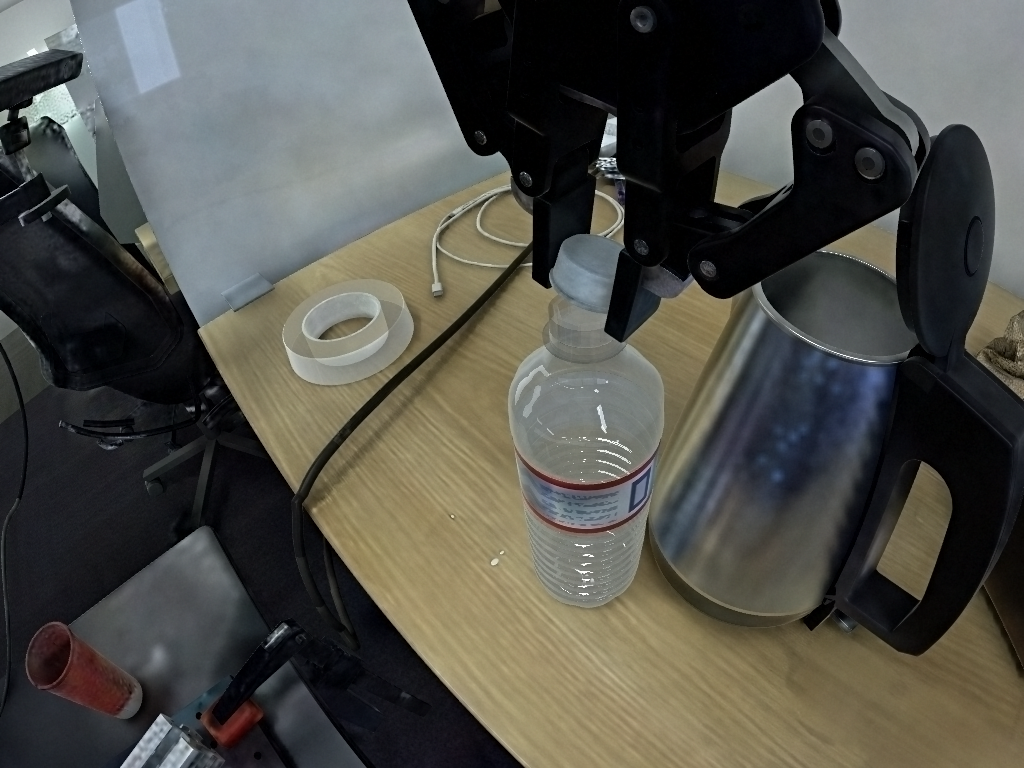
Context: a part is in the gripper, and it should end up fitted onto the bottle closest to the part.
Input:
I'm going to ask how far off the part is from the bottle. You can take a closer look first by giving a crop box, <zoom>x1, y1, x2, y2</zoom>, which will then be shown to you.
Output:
<zoom>510, 240, 640, 370</zoom>
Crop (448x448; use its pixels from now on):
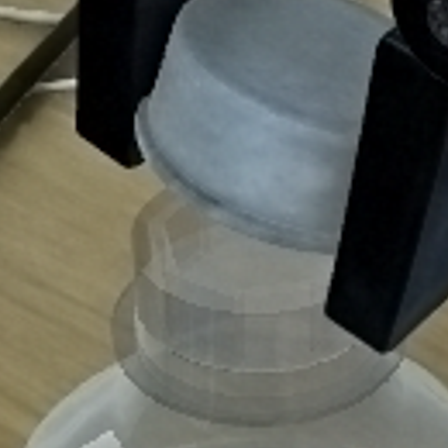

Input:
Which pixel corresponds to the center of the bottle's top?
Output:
(257, 231)

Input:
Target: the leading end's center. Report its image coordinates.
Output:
(284, 157)

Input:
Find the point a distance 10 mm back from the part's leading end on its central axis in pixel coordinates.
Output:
(313, 70)

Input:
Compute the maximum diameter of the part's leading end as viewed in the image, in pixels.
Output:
307 px

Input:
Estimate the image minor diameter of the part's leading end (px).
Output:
164 px

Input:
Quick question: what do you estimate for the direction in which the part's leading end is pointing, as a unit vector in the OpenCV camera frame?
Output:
[-0.18, 0.68, 0.71]

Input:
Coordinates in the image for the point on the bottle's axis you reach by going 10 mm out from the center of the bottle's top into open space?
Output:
(255, 146)

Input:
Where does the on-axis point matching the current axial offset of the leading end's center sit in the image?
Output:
(254, 144)

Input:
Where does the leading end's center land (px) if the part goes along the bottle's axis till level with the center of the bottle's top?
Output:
(285, 245)

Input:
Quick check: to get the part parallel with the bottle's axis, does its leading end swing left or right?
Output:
right

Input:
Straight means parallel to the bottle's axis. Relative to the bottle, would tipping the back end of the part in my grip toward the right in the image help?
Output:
No

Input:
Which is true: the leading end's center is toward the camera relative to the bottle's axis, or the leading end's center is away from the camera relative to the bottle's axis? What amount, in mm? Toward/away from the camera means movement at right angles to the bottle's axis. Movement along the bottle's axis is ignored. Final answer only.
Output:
toward, 2 mm

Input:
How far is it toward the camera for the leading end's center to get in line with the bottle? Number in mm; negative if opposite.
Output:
-2

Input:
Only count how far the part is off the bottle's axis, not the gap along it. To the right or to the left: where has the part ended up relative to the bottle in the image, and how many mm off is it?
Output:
To the right, 3 mm

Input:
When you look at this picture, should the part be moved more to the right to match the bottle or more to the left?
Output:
left

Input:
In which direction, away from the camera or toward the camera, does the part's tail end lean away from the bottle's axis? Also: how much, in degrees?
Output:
toward, 1°

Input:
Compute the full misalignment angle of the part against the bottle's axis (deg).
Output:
17°

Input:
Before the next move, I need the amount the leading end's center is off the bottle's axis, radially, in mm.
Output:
4 mm
